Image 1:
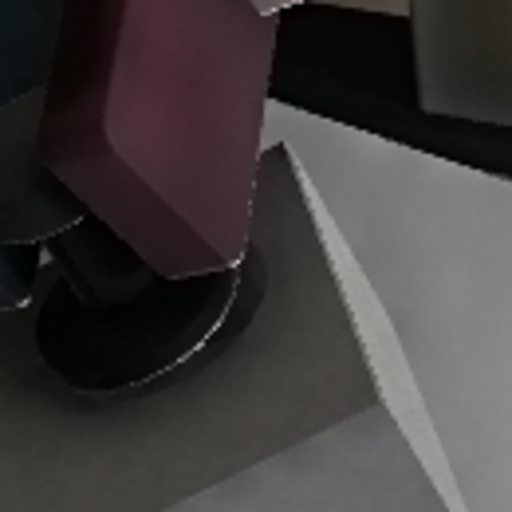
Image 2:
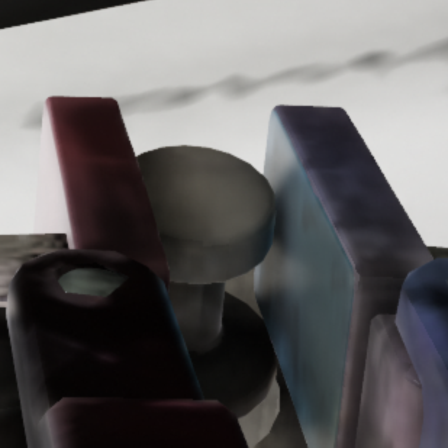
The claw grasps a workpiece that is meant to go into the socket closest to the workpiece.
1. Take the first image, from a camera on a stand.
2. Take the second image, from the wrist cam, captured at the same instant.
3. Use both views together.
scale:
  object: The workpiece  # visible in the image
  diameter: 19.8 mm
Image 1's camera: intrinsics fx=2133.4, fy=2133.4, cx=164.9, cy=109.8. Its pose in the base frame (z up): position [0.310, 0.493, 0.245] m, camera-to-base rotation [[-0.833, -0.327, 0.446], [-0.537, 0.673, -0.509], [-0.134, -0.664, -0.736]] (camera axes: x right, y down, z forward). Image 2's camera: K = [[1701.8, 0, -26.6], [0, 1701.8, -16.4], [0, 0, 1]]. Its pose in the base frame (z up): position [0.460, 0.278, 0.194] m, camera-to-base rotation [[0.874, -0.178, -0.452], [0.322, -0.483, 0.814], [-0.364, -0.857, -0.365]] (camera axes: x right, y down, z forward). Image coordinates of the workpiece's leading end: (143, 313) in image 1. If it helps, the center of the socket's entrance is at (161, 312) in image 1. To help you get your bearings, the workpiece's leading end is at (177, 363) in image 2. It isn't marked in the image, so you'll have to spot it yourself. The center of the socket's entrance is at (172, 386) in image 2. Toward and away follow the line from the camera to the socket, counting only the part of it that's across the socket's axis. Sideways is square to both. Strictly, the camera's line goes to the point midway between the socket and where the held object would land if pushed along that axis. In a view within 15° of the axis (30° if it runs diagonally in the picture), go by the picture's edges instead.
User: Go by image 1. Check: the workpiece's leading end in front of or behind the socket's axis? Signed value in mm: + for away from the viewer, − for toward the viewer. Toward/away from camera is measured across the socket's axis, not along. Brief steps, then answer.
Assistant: Image 1: leading end at (143, 313), socket at (161, 312)
Image 2: leading end at (177, 363), socket at (172, 386)
Let g be the gap along the axis, d the offset away from image 1's camera, and s the offset to the right in image 1
s ≈ -1.4 mm
In image 1 it looks 0.8 mm out along the axis: 0.82 g + 0.57 d = 0.8
In image 2 it looks 2.4 mm out along the axis: 0.72 g - 0.46 d - 0.52 s = 2.4
Solving: g = 1.7 mm, d = -1.0 mm
Answer: -1.0
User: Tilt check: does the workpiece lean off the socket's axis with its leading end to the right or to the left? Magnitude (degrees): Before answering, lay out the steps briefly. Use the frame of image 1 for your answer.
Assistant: Leading end at (143, 313)
20 mm back along its center line: (37, 155)
If it were straight, that would be at (38, 153)
The difference has a component of 2.0 px to the left
At about 11.57 px/mm, that's 2.0 / 11.57 = 0.2 mm
Its rear end leans asin(0.2 / 20) = 1° that way, so its leading end points to the right
Answer: right, 1°
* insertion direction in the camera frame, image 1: [0.45, 0.74, 0.50]
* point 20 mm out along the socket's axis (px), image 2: (187, 233)
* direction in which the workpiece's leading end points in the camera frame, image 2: [-0.01, 0.86, 0.50]
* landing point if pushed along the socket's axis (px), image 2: (176, 375)
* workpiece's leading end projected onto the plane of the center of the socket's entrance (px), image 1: (151, 325)
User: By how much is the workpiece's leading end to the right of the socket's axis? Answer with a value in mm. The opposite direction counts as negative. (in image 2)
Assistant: 0.2
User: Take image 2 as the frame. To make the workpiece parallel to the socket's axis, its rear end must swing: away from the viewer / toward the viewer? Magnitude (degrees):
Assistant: toward, 1°
